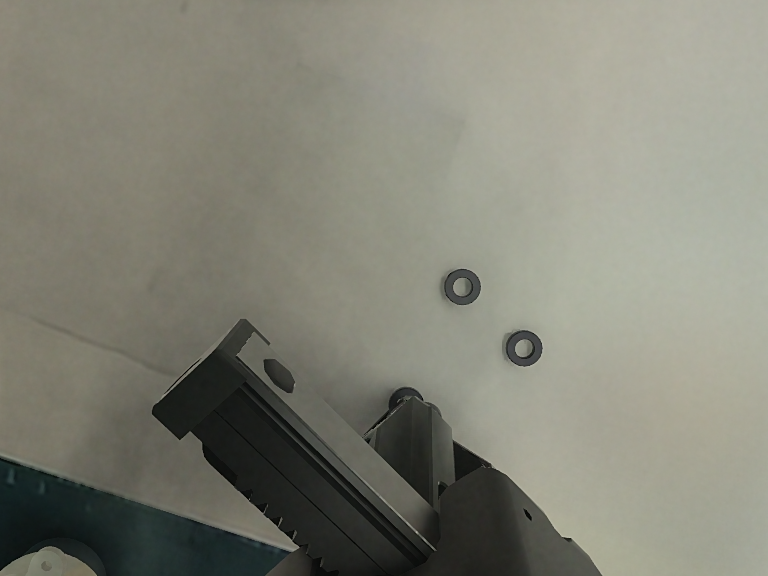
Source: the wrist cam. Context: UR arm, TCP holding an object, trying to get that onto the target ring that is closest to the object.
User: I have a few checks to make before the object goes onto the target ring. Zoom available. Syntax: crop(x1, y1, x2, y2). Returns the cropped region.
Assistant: crop(340, 350, 470, 480)
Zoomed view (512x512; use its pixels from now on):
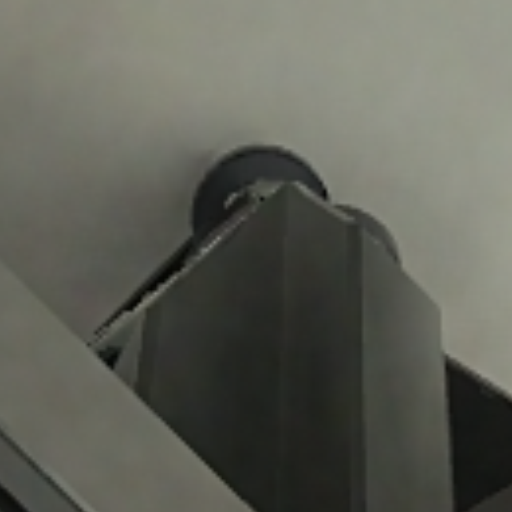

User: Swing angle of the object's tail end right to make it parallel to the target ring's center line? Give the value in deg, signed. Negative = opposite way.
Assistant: 7.3

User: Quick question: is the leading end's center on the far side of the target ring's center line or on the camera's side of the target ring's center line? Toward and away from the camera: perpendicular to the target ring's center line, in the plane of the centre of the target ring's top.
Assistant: far side

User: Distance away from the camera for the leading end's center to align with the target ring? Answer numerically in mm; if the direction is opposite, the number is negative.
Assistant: -3.7

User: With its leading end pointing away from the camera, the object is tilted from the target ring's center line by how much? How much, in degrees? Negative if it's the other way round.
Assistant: -11.5

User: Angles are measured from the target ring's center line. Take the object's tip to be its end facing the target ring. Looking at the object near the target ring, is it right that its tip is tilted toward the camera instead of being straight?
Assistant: Yes

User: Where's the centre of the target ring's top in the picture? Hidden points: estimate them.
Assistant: [261, 220]

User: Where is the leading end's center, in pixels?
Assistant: [331, 265]

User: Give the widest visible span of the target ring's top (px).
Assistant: 142 px

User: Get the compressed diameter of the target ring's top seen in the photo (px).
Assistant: 137 px

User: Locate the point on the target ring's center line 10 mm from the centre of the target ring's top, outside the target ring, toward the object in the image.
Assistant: [269, 261]

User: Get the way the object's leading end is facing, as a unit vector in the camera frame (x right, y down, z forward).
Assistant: [0.07, -0.30, 0.95]

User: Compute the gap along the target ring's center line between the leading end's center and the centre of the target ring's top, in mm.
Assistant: 1.2 mm

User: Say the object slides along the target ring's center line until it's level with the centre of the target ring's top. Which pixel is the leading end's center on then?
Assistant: [329, 260]
